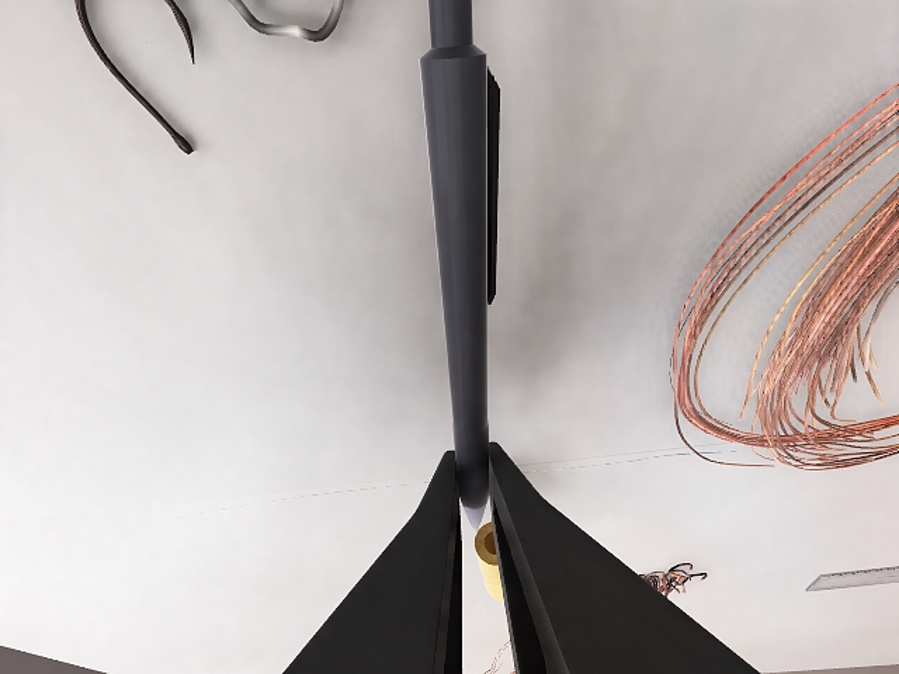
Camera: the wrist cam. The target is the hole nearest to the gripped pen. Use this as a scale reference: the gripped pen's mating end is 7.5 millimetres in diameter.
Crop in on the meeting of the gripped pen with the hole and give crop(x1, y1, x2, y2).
crop(400, 440, 550, 590)
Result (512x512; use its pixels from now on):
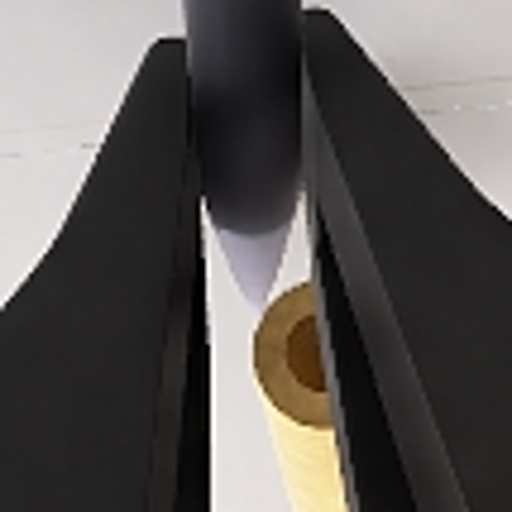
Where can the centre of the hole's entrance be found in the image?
(323, 351)
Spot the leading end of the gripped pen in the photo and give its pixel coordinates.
(256, 313)
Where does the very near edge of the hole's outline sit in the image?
(332, 392)
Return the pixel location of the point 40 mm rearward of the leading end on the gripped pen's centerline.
(249, 95)
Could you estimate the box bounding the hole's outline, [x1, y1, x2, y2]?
[284, 311, 361, 393]
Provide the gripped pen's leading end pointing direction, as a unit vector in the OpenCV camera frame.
[0.06, 0.77, 0.64]
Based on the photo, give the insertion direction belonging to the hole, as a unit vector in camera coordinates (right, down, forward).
[0.15, 0.75, 0.64]
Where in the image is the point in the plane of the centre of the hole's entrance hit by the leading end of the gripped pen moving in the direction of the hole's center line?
(271, 371)
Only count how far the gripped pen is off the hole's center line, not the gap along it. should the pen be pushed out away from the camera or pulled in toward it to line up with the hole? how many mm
pushed out away from the camera, 0.8 mm
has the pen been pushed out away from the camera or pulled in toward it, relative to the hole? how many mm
pulled in toward the camera, 0.8 mm
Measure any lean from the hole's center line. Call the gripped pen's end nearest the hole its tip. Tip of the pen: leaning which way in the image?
Left
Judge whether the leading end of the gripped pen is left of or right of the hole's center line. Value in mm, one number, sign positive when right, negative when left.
-5.9
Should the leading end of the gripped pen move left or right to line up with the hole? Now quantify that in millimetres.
Right, 5.9 mm
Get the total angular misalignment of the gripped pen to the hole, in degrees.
6°
